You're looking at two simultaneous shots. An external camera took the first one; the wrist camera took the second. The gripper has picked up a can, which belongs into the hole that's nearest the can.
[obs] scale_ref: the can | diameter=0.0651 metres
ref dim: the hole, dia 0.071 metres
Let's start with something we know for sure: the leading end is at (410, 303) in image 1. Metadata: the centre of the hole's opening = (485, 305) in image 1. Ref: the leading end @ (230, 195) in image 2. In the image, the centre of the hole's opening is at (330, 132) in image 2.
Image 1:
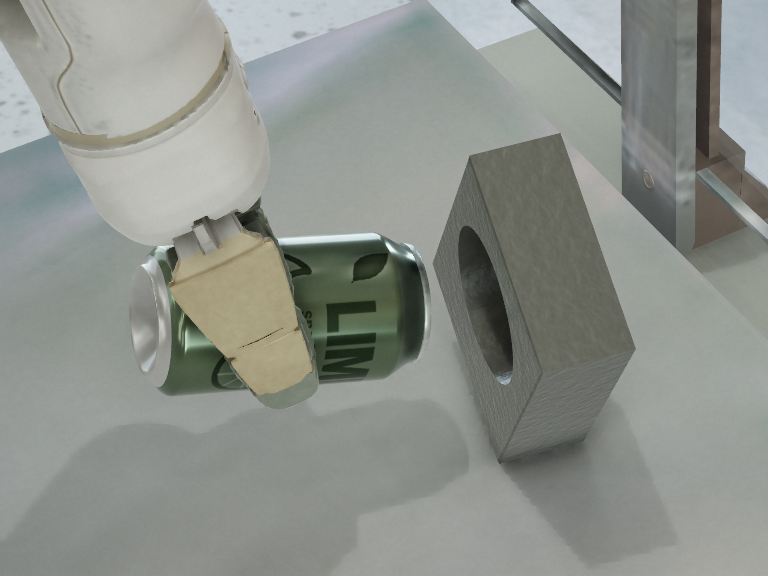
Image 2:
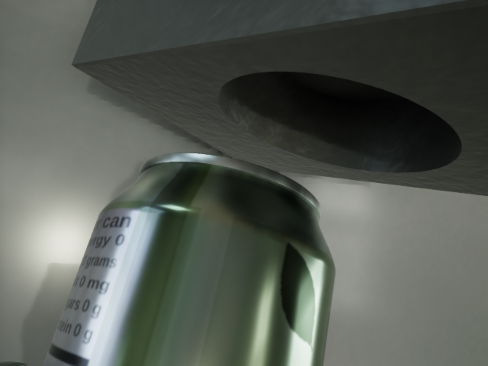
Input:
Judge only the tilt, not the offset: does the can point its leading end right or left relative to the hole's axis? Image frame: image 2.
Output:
Left
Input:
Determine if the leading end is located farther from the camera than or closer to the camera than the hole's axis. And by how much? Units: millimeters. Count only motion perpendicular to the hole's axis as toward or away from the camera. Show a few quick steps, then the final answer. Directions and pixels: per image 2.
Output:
Image 2: leading end at (230, 195), hole at (330, 132)
Image 1: leading end at (410, 303), hole at (485, 305)
Let g be the gap along the axis, d the offset away from image 2's camera, and s the offset to the right in image 2
s ≈ -23.2 mm
In image 2 it looks 24.5 mm out along the axis: 0.94 g + 0.33 d + 0.03 s = 24.5
In image 1 it looks -9.0 mm across the axis (down is positive): 0.94 d + 0.34 s = -9.0
Solving: g = 27.2 mm, d = -1.2 mm
Final answer: 1.2 mm closer
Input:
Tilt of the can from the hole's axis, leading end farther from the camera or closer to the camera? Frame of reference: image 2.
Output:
Farther
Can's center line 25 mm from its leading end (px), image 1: (356, 307)
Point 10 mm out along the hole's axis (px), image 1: (463, 310)
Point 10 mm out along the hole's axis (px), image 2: (321, 163)
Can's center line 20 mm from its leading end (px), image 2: (213, 262)
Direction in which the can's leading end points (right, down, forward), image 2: [0.22, -0.90, 0.37]
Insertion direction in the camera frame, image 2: [0.29, -0.94, 0.16]
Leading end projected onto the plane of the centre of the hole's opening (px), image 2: (256, 110)
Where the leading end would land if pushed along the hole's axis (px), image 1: (469, 288)
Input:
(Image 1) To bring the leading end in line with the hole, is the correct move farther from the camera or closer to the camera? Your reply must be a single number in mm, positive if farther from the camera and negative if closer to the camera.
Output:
-21.5
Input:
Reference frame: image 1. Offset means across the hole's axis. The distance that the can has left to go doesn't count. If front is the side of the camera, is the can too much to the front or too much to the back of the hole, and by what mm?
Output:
Too much to the back, 21.5 mm.
